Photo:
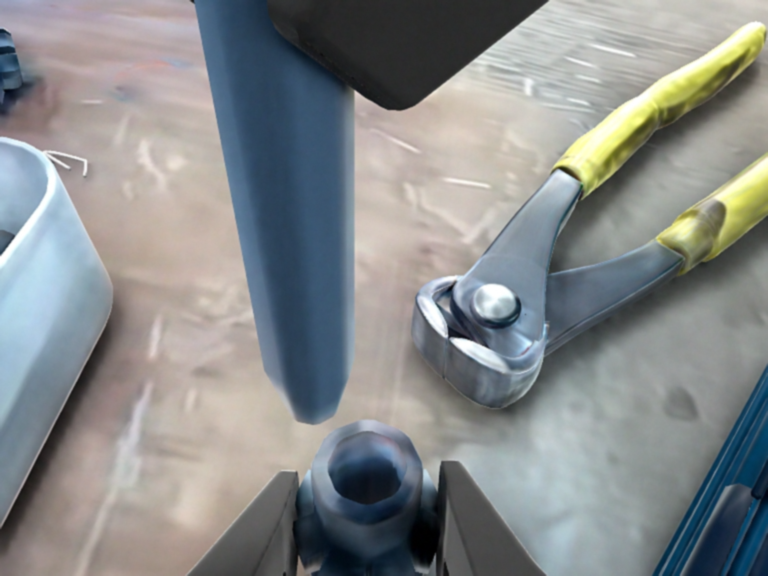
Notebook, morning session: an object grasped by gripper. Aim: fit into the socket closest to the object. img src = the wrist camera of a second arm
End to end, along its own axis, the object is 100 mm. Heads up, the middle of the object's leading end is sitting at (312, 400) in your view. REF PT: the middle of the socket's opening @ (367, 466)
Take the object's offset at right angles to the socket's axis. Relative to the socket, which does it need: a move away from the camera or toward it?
toward
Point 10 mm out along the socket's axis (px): (367, 430)
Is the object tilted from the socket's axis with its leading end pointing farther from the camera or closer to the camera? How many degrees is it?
1° closer
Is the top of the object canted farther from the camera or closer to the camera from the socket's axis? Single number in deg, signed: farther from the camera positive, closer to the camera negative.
1
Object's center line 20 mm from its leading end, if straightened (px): (302, 300)
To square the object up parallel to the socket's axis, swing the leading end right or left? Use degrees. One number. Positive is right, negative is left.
0
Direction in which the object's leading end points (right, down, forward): [-0.02, 0.64, 0.77]
